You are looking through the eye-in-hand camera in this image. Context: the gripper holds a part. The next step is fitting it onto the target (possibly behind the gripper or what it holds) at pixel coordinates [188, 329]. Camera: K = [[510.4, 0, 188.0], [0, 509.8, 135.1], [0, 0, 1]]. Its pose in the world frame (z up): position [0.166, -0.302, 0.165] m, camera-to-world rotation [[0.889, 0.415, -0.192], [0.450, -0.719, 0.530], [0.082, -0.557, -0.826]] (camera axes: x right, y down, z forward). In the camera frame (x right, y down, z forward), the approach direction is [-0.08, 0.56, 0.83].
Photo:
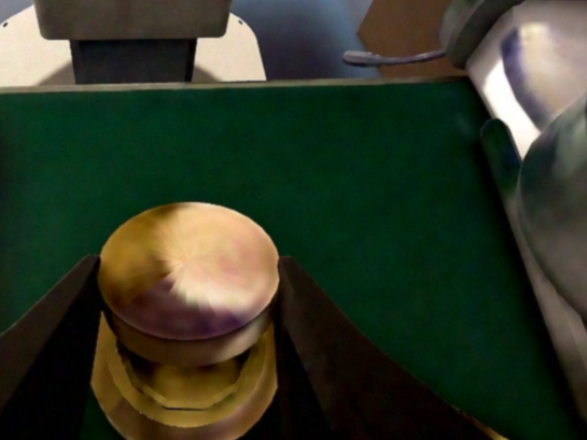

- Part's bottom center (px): (189, 286)
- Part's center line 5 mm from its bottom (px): (188, 271)
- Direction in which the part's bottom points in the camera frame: [0.02, 0.85, 0.53]
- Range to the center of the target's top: 13.0 cm
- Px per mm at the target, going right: 4.2

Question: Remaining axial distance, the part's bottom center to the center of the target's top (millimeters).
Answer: Hard to tell from nearly end-on: probably 5 to 19 mm. A look from the side would help.
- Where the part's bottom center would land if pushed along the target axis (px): (185, 300)
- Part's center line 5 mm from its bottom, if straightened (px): (191, 279)

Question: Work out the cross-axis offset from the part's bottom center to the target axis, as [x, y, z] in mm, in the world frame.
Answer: [3.7, -5.8, 0.0]

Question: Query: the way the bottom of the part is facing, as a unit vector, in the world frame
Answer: [0.27, -0.32, -0.91]

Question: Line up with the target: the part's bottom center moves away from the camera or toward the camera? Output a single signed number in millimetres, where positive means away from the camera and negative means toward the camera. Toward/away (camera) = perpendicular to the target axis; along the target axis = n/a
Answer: -6.3

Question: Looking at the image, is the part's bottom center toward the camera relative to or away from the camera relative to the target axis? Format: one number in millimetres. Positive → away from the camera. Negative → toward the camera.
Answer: +6.3

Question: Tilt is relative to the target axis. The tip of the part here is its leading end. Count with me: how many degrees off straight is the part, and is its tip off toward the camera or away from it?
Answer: 21 degrees, toward the camera.

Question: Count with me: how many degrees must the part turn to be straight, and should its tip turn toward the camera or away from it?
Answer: 21 degrees, away from the camera.

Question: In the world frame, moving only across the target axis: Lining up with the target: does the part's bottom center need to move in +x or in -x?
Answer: +x

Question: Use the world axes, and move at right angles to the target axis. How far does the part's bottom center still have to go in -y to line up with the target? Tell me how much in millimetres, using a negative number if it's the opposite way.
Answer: +5.8

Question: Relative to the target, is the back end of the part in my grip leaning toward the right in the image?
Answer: No

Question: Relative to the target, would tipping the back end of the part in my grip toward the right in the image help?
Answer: Yes
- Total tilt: 25°
